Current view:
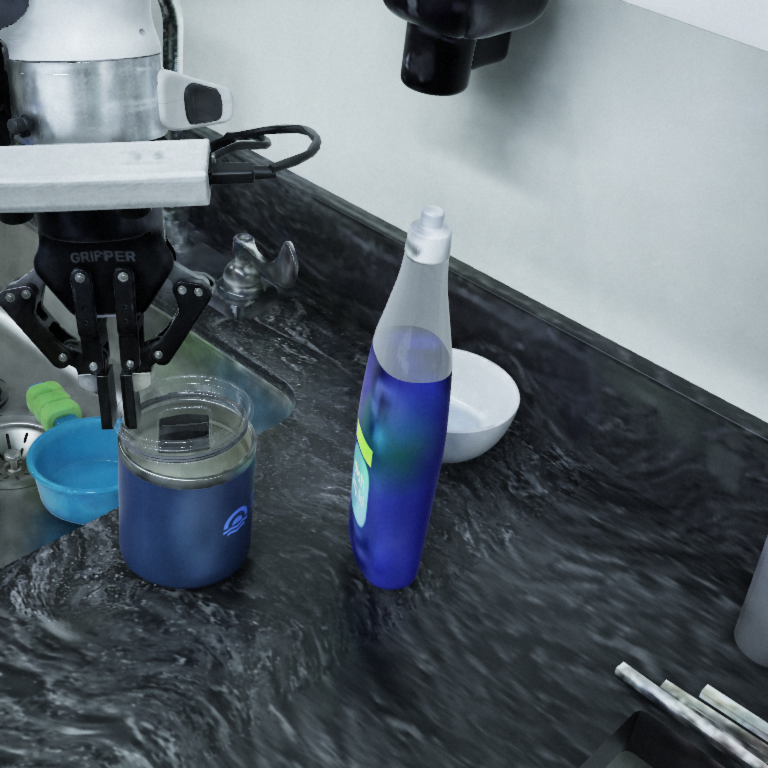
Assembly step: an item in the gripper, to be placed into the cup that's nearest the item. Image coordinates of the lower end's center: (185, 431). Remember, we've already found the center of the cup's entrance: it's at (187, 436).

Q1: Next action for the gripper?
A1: Swing the item's top 5.9 degrees to the right and 5.5 degrees toward the viewer, pivoting on its lower end. Move the item 0.002 m to the right and 0.004 m away from the viewer. Then guide it straight in.
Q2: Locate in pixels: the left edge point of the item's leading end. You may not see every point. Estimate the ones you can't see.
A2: (122, 435)
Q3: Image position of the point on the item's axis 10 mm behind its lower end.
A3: (183, 418)
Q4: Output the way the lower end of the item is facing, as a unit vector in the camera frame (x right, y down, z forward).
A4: [0.00, 0.86, 0.50]
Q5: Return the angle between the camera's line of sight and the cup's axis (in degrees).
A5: 52.2
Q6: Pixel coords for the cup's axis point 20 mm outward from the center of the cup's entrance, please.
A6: (188, 411)
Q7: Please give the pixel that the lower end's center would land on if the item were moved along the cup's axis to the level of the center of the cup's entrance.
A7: (185, 439)
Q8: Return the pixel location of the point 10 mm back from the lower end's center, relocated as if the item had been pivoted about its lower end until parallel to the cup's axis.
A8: (185, 419)
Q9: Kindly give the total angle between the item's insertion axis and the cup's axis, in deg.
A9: 8.0
